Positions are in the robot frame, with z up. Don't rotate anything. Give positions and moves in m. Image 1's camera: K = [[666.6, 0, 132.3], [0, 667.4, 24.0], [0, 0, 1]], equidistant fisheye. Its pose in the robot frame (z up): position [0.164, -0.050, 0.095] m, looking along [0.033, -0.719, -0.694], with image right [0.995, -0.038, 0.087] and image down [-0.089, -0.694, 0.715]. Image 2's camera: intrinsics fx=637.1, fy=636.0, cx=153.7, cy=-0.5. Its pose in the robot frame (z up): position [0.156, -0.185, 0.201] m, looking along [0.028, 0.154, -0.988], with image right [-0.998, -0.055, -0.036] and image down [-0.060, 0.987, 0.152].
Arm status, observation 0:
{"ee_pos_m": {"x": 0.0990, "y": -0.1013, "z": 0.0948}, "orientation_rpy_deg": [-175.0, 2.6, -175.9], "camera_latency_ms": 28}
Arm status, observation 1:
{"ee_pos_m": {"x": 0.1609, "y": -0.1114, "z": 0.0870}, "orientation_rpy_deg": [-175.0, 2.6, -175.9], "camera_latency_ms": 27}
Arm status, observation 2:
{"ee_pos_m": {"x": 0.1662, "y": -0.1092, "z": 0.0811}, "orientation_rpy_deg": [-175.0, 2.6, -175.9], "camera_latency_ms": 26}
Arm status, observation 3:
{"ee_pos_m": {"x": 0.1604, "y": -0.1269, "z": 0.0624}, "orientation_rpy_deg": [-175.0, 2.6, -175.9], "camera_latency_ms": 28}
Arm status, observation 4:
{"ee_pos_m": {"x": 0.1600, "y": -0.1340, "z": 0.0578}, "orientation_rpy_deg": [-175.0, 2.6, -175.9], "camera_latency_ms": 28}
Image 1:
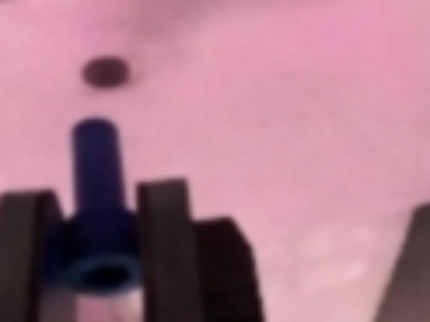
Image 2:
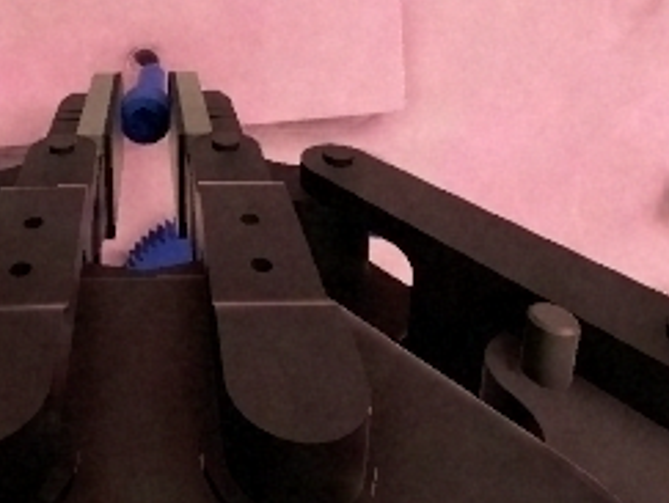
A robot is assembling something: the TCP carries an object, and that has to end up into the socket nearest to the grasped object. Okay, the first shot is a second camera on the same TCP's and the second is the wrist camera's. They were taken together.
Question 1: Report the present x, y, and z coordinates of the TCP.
{"x": 0.1600, "y": -0.1340, "z": 0.0578}
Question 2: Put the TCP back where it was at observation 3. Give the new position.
{"x": 0.1604, "y": -0.1269, "z": 0.0624}
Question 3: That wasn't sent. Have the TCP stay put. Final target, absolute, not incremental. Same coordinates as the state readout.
{"x": 0.1600, "y": -0.1340, "z": 0.0578}
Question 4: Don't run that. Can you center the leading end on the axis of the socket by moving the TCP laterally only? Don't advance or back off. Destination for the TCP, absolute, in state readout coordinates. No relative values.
{"x": 0.1627, "y": -0.1344, "z": 0.0578}
